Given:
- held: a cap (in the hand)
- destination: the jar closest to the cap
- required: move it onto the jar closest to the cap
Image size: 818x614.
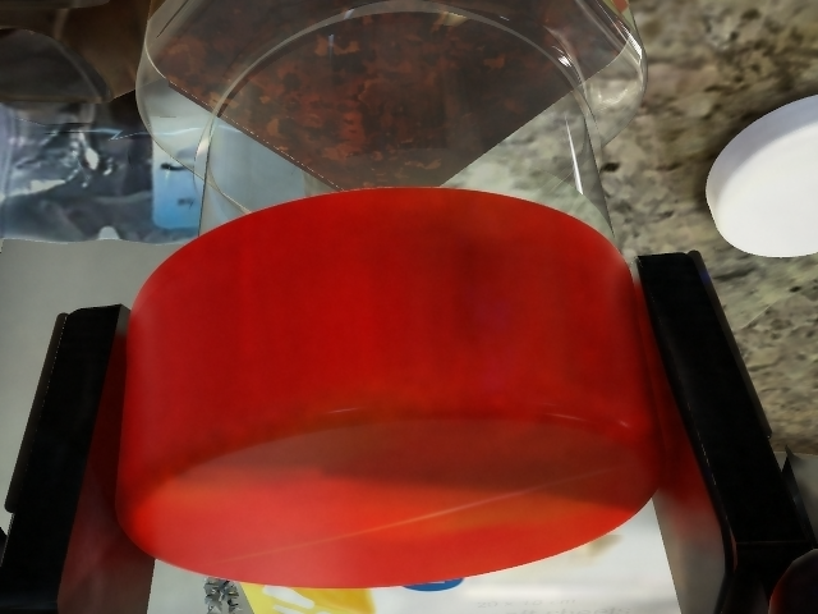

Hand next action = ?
Tilt the cap's tail end 6° nearer to the camera, pivoting on its leading end. Move the cap 2.9 mm to the right and 2.2 mm further from the camera. Then slide it straight on.
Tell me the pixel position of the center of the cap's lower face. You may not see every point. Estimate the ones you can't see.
[384, 332]
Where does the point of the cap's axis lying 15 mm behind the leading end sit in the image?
[393, 456]
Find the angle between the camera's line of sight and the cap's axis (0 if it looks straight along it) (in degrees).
61
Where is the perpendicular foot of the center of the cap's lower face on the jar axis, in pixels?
[410, 341]
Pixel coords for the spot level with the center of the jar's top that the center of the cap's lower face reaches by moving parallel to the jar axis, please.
[382, 293]
